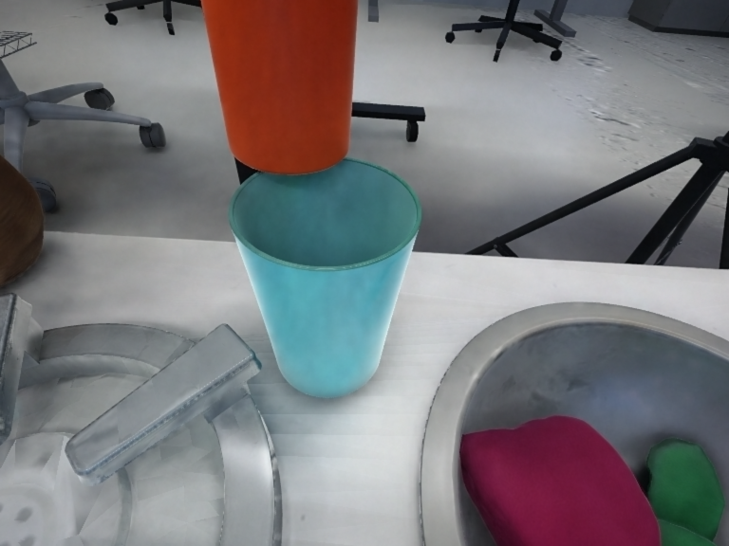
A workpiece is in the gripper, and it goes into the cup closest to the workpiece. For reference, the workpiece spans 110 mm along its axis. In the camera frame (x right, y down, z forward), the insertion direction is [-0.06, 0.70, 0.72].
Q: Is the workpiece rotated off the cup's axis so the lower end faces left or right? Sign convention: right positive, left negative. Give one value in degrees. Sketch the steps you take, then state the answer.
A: Lower end at (291, 146)
30 mm back along its center line: (283, 24)
If it were straight, that would be at (280, 24)
The difference has a component of 3.1 px right
At about 4.42 px/mm, that's 3.1 / 4.42 = 0.7 mm
Its rear end leans asin(0.7 / 30) = 1° that way, so its lower end points left
Answer: -1
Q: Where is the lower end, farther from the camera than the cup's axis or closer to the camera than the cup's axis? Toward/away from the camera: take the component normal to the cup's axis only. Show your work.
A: Lower end at (291, 146), cup at (327, 202)
Gap along the axis ≈ 1.9 mm
Pushed straight in, it lands at (291, 152)
Its miss has a component of 50.2 px farther from the camera
Scale that way ≈ 1.97 px/mm
Offset = 50.2 / 1.97 = 25.5 mm
Answer: Farther
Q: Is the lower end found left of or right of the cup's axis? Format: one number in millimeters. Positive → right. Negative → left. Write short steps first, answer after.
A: Lower end at (291, 146), cup at (327, 202)
Gap along the axis ≈ 1.9 mm
Pushed straight in, it lands at (291, 152)
Its miss has a component of 32.5 px left
Scale that way ≈ 3.73 px/mm
Offset = 32.5 / 3.73 = 8.7 mm
Answer: -8.7
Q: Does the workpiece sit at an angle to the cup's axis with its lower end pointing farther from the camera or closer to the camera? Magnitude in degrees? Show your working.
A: Lower end at (291, 146)
30 mm back along its center line: (283, 24)
If it were straight, that would be at (280, 24)
The difference has a component of 0.4 px farther from the camera
At about 1.09 px/mm, that's 0.4 / 1.09 = 0.4 mm
Its rear end leans asin(0.4 / 30) = 1° that way, so its lower end points closer to the camera
Answer: 1° closer
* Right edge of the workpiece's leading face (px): (348, 147)
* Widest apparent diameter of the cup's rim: 184 px
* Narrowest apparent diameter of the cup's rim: 108 px
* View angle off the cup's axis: 55°
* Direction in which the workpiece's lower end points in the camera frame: [-0.08, 0.70, 0.70]
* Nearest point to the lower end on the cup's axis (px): (327, 196)
